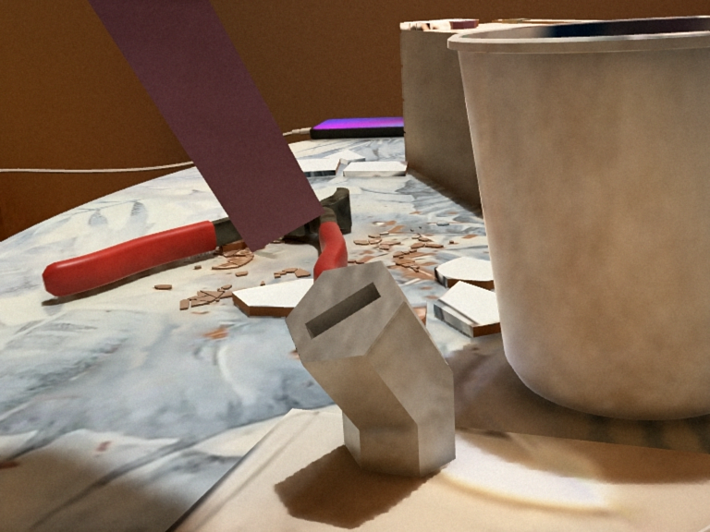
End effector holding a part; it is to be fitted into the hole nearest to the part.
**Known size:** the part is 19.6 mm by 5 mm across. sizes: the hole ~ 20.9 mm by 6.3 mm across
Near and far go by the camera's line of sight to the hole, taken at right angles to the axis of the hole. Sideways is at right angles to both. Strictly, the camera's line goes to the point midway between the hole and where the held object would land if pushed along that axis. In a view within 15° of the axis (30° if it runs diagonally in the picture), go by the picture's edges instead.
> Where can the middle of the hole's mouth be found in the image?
(342, 310)
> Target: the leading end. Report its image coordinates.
(286, 227)
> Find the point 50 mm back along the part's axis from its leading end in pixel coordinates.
(179, 48)
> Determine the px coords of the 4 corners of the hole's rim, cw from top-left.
(304, 323), (373, 281), (381, 296), (311, 339)
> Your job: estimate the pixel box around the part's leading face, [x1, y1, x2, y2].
[247, 201, 325, 253]
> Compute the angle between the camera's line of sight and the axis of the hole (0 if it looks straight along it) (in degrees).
47 degrees
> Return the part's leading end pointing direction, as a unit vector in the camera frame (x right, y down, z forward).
[0.38, 0.68, 0.62]
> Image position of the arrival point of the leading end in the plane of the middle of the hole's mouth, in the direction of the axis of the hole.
(343, 303)
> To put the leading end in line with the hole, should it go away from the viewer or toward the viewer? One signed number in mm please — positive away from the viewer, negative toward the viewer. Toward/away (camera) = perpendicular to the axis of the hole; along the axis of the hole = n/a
-1.7
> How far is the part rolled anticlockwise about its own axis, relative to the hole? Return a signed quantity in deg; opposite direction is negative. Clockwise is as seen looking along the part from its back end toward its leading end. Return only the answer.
1
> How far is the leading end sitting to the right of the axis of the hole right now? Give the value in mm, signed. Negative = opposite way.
1.2
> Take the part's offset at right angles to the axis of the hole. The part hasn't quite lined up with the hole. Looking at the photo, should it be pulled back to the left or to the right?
It should be pulled back to the left.
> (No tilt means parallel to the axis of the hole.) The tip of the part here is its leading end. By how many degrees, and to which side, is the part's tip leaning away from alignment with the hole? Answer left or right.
5 degrees, left
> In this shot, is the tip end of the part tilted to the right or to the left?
It's tilted to the left.
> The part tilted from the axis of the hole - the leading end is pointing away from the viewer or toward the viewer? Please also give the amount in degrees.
Toward, 2 degrees
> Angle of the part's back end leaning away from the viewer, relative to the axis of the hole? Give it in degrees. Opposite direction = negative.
2
